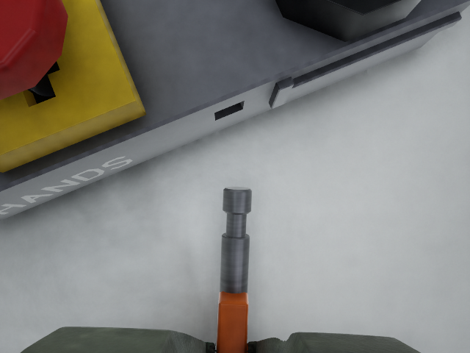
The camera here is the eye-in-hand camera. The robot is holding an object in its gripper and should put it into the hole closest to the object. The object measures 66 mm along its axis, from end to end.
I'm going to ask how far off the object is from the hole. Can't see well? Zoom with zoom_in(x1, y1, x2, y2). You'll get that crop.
zoom_in(100, 10, 390, 300)
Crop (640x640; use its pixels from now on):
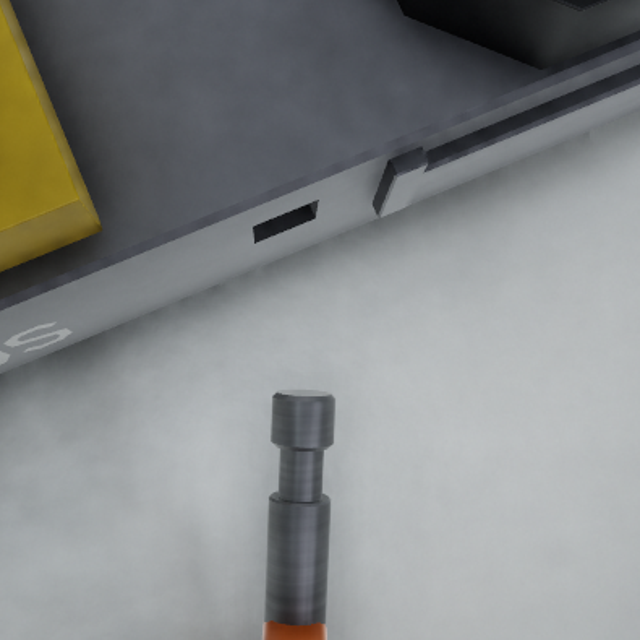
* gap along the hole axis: 22.8 mm
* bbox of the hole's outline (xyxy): [252, 199, 318, 243]
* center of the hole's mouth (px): [285, 222]
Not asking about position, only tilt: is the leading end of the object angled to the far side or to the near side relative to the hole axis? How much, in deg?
near side, 10°
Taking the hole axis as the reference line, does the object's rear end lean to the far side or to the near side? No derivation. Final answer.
far side
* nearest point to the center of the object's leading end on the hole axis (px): [351, 376]
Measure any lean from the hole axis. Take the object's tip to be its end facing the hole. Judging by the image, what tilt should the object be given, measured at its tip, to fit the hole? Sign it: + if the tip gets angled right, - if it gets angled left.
-25°
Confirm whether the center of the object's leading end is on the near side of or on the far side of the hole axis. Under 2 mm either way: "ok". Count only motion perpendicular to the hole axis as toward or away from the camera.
near side
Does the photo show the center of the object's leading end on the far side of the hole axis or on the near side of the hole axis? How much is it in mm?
near side, 8.4 mm
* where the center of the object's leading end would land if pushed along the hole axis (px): [234, 227]
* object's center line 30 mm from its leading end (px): [294, 624]
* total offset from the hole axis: 10.6 mm
